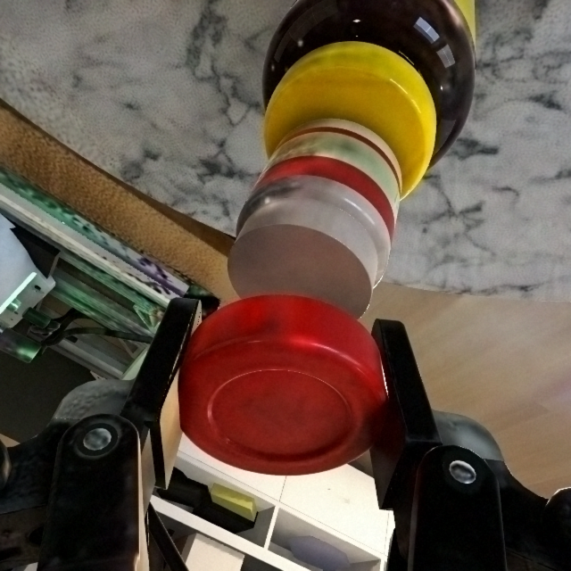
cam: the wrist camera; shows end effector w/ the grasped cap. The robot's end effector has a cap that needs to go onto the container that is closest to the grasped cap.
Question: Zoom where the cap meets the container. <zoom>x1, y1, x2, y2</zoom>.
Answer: <zoom>130, 180, 470, 520</zoom>
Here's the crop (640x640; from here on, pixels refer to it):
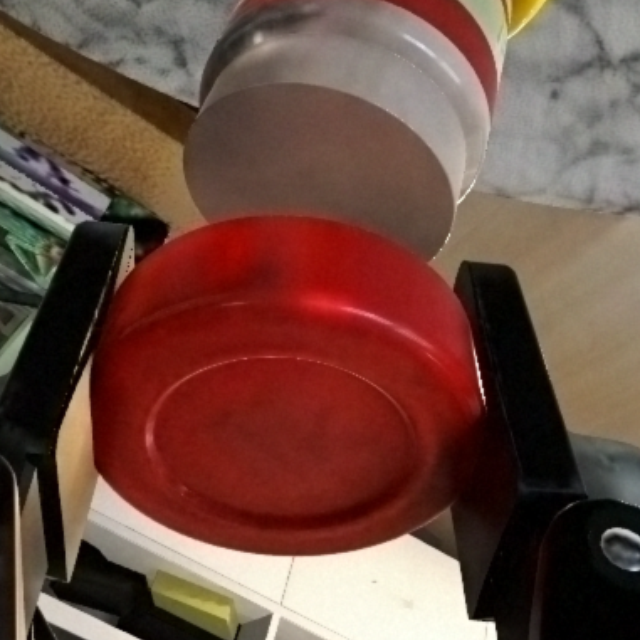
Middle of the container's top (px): (313, 195)
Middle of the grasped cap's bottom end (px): (287, 357)
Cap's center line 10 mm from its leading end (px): (282, 424)
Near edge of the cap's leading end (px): (330, 218)
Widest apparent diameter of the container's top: 281 px
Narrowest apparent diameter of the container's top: 192 px
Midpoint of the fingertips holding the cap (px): (289, 290)
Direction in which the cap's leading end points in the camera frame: [0.05, -0.61, 0.79]
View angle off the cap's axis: 47.6°
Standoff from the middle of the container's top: 27.4 mm
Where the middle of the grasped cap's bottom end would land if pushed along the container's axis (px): (339, 198)
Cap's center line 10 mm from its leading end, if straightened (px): (263, 429)
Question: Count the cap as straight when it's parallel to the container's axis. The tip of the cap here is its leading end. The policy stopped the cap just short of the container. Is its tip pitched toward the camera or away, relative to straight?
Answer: Its tip is pitched away from the camera.
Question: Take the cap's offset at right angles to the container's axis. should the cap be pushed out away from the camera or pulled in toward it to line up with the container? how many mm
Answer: pushed out away from the camera, 1.1 mm
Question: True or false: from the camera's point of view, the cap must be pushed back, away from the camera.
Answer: True
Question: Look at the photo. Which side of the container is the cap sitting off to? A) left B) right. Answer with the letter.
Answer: B
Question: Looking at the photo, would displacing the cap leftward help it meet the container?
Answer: Yes
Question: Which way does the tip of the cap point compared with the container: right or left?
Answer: Left
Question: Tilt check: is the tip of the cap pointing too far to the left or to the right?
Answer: left
